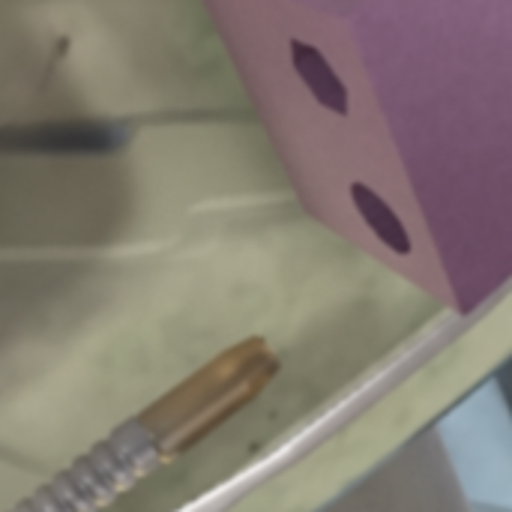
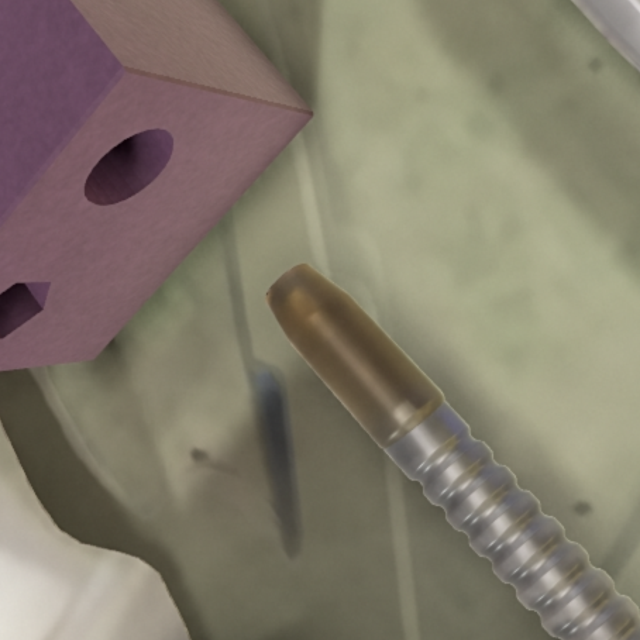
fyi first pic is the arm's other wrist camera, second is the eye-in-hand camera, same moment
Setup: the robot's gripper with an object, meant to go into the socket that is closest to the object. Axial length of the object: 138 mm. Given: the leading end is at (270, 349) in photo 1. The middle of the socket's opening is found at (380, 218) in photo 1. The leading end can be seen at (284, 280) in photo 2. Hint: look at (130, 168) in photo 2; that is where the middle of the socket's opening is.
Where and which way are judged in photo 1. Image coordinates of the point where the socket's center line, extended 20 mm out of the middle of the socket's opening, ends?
(266, 308)
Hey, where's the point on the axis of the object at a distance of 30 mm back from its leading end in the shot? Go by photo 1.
(93, 486)
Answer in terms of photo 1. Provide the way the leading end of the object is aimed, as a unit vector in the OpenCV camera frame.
[0.78, -0.59, 0.22]
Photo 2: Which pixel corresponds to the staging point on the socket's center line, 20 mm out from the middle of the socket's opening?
(234, 303)
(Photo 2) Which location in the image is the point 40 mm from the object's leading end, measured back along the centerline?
(558, 582)
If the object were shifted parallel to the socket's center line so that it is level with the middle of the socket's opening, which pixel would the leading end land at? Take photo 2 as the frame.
(163, 128)
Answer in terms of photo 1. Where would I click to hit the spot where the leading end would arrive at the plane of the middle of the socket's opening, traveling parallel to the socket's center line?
(393, 250)
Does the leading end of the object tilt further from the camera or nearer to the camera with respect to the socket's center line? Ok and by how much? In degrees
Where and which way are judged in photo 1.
Nearer, 4 degrees
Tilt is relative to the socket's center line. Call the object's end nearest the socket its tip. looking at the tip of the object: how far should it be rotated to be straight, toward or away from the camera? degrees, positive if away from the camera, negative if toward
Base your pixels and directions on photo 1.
+4°
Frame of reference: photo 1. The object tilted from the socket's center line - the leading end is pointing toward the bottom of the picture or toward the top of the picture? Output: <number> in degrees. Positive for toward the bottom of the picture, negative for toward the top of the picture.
0
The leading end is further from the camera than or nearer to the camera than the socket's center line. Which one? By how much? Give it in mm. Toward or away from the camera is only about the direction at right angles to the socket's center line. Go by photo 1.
Further, 4.1 mm
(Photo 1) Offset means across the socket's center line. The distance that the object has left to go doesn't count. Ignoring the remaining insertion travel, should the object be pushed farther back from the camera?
No.
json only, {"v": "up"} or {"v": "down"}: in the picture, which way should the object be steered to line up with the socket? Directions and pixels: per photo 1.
{"v": "up"}
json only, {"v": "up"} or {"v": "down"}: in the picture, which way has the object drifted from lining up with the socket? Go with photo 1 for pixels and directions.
{"v": "down"}
